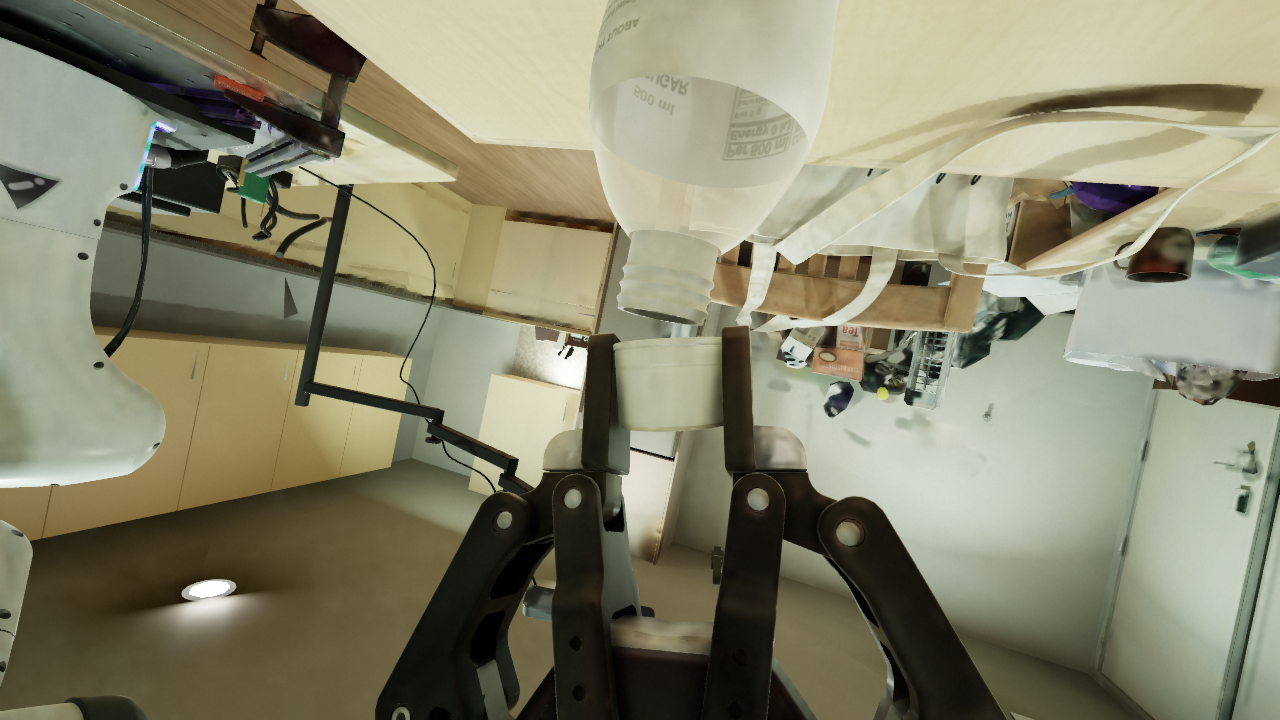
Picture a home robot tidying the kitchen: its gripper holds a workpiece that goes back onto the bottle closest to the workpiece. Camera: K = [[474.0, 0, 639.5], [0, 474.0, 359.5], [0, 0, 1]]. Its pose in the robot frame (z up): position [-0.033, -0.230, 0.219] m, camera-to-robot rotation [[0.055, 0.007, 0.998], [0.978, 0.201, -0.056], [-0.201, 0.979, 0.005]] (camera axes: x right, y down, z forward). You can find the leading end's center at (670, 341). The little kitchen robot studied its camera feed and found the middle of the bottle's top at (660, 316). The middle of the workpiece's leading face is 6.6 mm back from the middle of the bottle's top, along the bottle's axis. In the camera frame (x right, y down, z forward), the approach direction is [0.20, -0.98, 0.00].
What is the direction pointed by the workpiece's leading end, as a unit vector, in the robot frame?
[0.02, -0.25, -0.97]
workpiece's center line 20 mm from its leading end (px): (673, 413)

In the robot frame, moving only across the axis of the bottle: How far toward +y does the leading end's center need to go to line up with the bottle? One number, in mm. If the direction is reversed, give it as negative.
-4
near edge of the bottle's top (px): (660, 312)
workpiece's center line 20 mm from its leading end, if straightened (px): (655, 411)

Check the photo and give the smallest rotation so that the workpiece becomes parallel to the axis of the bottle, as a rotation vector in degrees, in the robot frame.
[14, 1, 0]

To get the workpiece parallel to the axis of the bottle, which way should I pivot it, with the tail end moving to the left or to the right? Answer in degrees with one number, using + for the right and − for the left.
-14

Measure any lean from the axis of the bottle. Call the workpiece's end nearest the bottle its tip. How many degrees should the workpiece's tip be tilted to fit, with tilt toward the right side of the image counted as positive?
14°
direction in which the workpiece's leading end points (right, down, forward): [-0.05, -1.00, 0.03]

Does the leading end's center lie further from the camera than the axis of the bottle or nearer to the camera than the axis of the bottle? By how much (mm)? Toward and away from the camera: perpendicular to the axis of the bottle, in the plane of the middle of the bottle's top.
Can't tell exactly from this view: somewhere between 6 mm nearer and 7 mm further. A closer look or another angle would help.
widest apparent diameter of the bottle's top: 88 px
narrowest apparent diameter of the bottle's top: 8 px
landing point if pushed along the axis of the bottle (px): (674, 318)

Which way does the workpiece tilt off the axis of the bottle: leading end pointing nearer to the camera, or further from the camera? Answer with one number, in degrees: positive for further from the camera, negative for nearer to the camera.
1

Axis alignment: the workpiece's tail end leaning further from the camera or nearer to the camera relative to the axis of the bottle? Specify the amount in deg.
nearer, 1°

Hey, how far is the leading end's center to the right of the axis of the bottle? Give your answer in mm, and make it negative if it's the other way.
4

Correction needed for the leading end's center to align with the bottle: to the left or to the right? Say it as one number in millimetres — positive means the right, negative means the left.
-4
